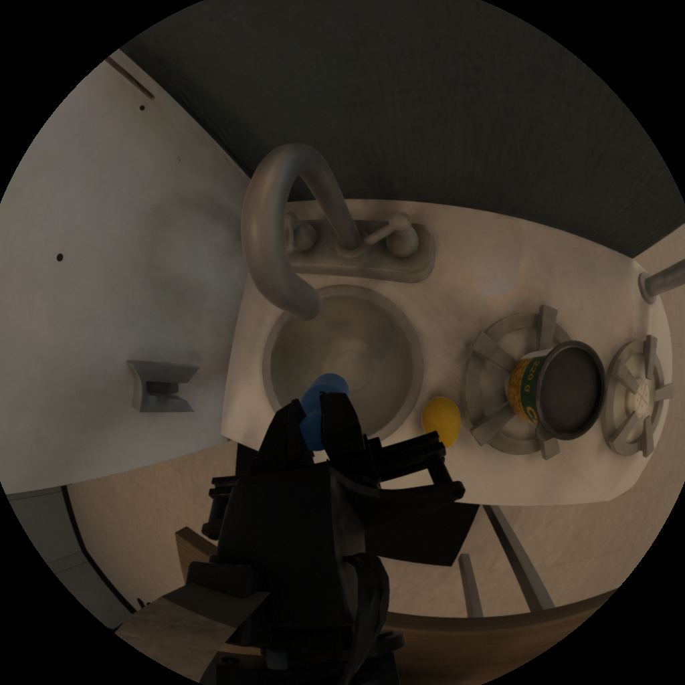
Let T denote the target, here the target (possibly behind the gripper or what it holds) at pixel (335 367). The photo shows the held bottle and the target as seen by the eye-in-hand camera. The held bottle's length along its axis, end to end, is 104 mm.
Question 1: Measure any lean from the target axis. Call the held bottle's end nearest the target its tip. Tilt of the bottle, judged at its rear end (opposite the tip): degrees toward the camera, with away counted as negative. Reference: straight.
13°
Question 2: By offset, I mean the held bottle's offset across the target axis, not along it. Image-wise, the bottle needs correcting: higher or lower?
Higher
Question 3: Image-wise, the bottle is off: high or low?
Low
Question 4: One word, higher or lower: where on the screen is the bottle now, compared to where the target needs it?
lower
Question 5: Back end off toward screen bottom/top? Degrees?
Toward screen bottom, 8°
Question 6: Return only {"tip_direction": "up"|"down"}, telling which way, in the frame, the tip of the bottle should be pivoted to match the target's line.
{"tip_direction": "down"}
